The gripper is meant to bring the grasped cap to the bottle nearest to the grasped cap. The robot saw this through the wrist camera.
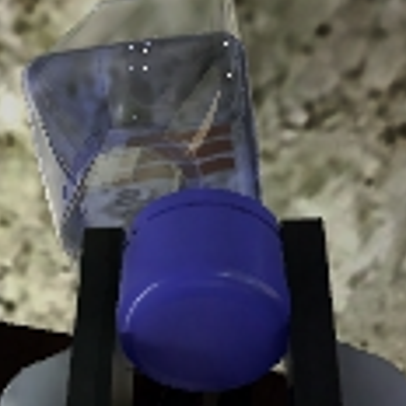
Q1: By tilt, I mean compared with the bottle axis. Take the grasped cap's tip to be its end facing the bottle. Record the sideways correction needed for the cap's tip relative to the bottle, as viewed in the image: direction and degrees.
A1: Right, 3°
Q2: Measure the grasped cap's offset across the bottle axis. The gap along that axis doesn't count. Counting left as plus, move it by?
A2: 16.4 mm
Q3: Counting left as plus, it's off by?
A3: -16.4 mm
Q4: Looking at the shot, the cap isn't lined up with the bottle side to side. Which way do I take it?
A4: Left
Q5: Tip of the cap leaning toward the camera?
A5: Yes
